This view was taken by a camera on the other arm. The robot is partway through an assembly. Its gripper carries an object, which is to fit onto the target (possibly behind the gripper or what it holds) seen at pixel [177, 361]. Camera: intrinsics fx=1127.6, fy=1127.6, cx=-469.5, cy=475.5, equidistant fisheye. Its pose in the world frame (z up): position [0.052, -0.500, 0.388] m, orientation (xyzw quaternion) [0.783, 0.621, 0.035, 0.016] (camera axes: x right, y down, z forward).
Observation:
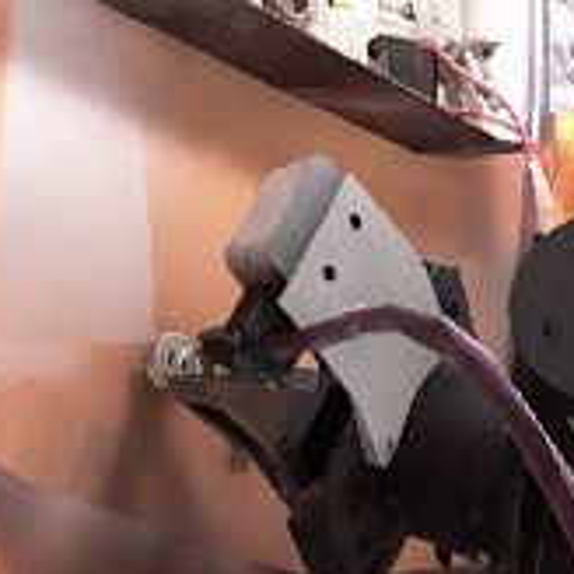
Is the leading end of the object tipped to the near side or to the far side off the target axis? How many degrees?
Can't tell exactly from this view: probably between 30.0° to the near side and 4.0° to the far side. I'd look again from closer, or from another side.

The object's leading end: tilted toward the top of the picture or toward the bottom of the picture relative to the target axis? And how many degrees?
Unclear from this view: probably between 28.0° up and 5.0° down. A closer look or another angle would help.

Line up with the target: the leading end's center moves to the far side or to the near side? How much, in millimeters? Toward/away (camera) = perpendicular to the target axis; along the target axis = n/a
far side, 0.6 mm

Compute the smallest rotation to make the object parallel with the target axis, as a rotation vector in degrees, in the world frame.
[0, 0, 0]

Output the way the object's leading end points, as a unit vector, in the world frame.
[0.00, 0.00, -1.00]

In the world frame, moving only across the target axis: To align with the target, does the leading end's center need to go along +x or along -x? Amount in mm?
-x, 3.4 mm

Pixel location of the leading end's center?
(186, 370)

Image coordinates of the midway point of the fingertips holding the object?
(192, 367)

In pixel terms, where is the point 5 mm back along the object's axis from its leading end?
(193, 370)

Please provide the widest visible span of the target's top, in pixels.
56 px

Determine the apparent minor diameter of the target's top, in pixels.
43 px

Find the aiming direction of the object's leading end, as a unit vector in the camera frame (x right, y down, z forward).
[-0.04, -0.07, 1.00]

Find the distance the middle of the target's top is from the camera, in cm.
45.9 cm

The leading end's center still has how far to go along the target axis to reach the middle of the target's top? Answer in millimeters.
7.0 mm

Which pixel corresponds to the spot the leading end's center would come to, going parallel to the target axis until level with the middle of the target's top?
(176, 370)
